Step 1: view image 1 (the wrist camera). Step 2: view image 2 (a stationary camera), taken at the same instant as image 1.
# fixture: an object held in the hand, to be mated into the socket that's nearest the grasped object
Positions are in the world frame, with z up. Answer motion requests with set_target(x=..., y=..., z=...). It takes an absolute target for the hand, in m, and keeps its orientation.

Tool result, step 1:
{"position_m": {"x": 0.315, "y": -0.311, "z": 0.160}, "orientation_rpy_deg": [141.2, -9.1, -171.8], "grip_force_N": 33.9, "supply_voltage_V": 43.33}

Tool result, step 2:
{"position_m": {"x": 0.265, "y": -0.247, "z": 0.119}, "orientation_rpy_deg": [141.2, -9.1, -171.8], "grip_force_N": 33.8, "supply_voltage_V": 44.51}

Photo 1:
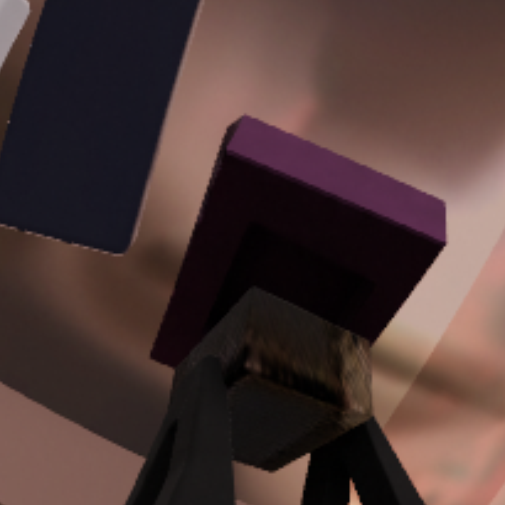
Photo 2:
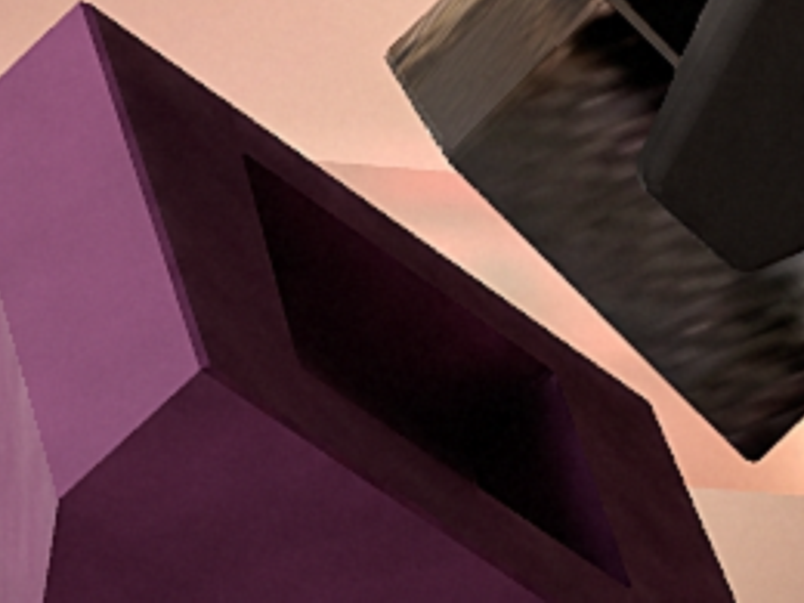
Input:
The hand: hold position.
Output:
set_target(x=0.265, y=-0.247, z=0.119)
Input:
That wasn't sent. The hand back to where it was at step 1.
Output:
set_target(x=0.315, y=-0.311, z=0.160)
